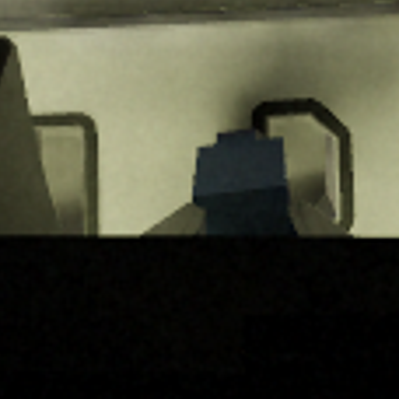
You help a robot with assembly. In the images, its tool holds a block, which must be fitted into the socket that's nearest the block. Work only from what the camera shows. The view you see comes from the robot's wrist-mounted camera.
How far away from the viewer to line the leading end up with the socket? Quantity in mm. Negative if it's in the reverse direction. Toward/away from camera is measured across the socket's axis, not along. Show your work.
Leading end at (249, 184), socket at (303, 180)
Gap along the axis ≈ 3.3 mm
Pushed straight in, it lands at (247, 177)
Its miss has a component of 20.1 px toward the viewer
Scale that way ≈ 6.75 px/mm
Offset = 20.1 / 6.75 = 3.0 mm
Answer: 3.0

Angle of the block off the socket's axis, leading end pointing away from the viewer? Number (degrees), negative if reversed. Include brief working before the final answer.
Leading end at (249, 184)
10 mm back along its center line: (249, 214)
If it were straight, that would be at (254, 206)
The difference has a component of 5.7 px away from the viewer
At about 7.32 px/mm, that's 5.7 / 7.32 = 0.8 mm
Its rear end leans asin(0.8 / 10) = 5° that way, so its leading end points toward the viewer
Answer: -5

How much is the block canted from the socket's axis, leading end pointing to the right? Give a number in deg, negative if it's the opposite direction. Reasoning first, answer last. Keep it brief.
Leading end at (249, 184)
10 mm back along its center line: (249, 214)
If it were straight, that would be at (254, 206)
The difference has a component of 6.8 px to the left
At about 7.13 px/mm, that's 6.8 / 7.13 = 1.0 mm
Its rear end leans asin(1.0 / 10) = 6° that way, so its leading end points to the right
Answer: 6

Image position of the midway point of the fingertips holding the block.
(243, 230)

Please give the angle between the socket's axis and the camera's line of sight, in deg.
18°

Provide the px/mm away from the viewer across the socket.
6.7

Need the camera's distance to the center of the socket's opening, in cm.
19.1 cm

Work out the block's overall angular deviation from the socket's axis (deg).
7°
